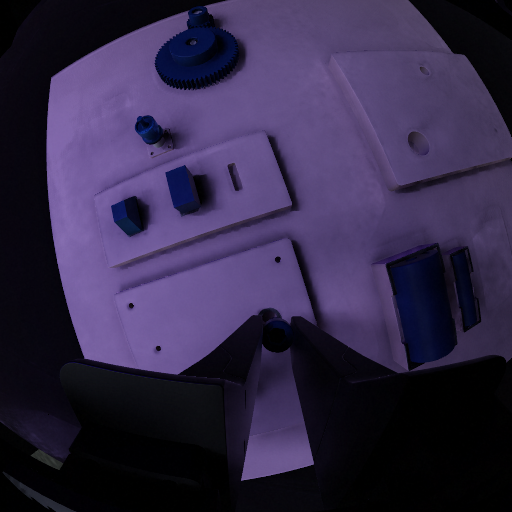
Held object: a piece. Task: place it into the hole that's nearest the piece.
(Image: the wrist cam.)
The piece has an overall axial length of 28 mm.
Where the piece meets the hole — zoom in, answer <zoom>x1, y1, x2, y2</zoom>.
<zoom>220, 280, 320, 380</zoom>
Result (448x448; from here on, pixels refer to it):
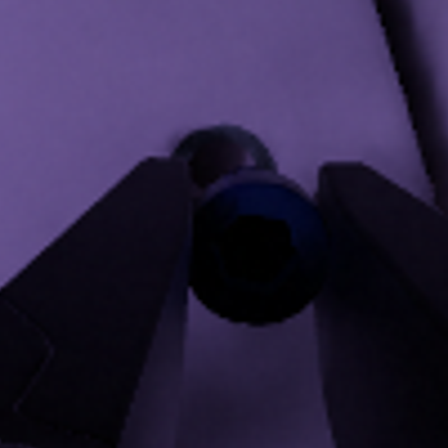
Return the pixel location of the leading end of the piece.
(248, 203)
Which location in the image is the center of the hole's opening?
(221, 176)
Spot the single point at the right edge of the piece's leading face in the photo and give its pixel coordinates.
(286, 203)
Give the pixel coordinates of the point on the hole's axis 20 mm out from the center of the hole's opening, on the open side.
(226, 213)
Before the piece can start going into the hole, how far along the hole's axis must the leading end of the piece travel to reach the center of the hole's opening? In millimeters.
Can't tell exactly when looking along the axis: roughly 16 to 31 mm. A side view would settle it.
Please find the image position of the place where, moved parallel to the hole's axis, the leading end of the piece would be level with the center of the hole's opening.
(241, 170)
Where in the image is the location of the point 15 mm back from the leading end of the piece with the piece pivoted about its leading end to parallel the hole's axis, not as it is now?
(256, 238)
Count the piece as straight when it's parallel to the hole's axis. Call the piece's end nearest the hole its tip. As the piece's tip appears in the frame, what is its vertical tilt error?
Tip tilted down
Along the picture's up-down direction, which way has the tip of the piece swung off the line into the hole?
Downward
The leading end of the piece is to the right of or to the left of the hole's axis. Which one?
right
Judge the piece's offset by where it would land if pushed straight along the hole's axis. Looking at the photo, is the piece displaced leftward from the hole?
No
